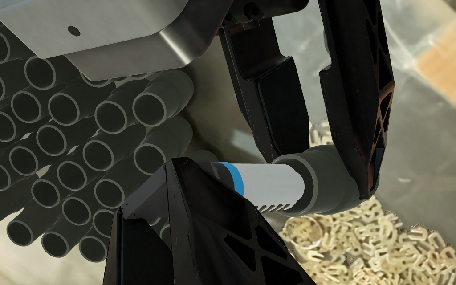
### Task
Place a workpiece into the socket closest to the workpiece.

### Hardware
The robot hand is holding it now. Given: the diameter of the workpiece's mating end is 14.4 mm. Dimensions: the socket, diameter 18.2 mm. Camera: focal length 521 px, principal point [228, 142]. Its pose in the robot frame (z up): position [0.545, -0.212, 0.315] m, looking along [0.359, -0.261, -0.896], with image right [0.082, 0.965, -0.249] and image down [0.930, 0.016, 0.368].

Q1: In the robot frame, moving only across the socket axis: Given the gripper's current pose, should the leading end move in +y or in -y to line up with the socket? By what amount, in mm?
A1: -y, 2.4 mm
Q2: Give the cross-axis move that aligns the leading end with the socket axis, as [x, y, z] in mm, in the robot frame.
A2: [0.6, -2.4, -0.9]
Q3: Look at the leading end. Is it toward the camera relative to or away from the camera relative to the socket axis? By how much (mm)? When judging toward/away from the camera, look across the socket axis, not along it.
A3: Toward, 2.6 mm
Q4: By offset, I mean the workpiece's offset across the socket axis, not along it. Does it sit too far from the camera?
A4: No.
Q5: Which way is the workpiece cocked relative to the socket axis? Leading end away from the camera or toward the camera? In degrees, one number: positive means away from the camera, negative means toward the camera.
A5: -7
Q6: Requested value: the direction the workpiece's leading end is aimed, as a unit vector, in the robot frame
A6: [0.34, 0.51, -0.79]
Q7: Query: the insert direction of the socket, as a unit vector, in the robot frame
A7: [0.31, 0.40, -0.86]
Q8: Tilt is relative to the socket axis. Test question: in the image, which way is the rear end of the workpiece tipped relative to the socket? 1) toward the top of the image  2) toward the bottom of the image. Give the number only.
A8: 1
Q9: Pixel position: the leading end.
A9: [292, 186]
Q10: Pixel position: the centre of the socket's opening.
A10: [288, 186]
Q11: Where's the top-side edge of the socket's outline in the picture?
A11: [283, 158]
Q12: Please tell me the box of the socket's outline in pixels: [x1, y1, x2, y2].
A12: [265, 158, 313, 213]
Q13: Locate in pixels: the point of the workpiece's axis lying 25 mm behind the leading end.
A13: [237, 188]
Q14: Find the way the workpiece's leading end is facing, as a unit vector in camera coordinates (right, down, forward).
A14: [0.72, 0.03, 0.69]
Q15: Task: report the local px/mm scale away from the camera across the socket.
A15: 2.6
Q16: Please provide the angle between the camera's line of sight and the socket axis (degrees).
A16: 32 deg
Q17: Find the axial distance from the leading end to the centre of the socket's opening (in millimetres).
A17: 2.0 mm
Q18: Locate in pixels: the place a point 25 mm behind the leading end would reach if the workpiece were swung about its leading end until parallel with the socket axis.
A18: [246, 194]
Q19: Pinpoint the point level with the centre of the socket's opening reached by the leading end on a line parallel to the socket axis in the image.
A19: [295, 185]
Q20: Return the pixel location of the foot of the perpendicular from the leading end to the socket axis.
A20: [285, 186]
